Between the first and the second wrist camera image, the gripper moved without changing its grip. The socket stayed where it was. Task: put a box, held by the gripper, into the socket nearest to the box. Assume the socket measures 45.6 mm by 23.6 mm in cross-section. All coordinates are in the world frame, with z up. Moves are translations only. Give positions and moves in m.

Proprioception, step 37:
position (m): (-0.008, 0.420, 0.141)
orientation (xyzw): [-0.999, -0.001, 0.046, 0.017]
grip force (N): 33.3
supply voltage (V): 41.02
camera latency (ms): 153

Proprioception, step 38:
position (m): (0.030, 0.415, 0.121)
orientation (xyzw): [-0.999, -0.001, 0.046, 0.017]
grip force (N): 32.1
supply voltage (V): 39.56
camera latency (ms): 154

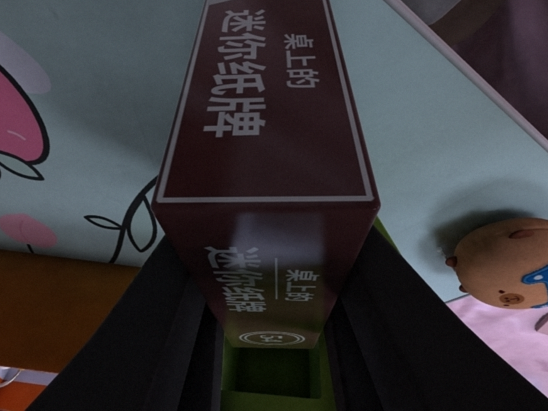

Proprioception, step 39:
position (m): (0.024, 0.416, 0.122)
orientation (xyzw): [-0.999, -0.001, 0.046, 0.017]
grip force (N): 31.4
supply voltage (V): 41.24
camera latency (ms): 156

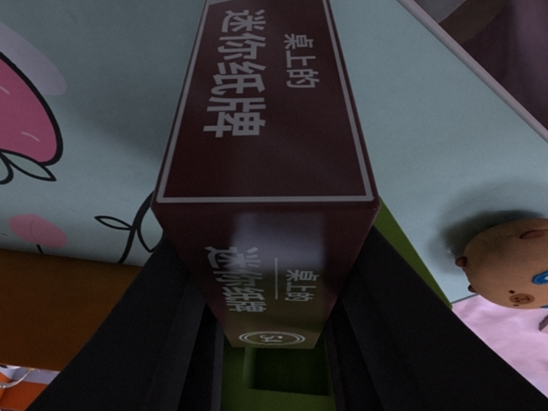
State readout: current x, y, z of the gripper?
(0.024, 0.416, 0.122)
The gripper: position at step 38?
(0.030, 0.415, 0.121)
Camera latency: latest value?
156 ms
